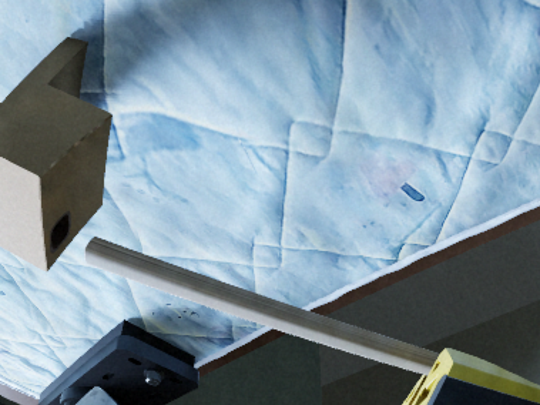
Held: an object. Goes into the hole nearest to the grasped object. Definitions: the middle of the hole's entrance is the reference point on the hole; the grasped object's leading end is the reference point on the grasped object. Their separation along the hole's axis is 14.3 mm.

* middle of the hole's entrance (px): (60, 231)
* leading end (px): (89, 249)
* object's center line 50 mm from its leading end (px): (236, 301)
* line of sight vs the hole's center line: 64 degrees
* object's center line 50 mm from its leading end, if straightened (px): (230, 317)
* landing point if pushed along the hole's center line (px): (54, 231)
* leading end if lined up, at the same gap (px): (94, 249)

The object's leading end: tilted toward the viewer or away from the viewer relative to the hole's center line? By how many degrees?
away, 3 degrees

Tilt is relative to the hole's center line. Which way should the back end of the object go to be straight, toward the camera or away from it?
Away from the camera, by 3°.

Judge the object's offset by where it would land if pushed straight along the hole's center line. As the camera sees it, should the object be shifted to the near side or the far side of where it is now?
the far side

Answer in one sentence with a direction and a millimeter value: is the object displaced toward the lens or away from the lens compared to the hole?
It is displaced 4.4 mm toward the lens.

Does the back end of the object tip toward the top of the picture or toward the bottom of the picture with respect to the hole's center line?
up

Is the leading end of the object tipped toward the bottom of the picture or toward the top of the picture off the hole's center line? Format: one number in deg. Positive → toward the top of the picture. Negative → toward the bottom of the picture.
-5
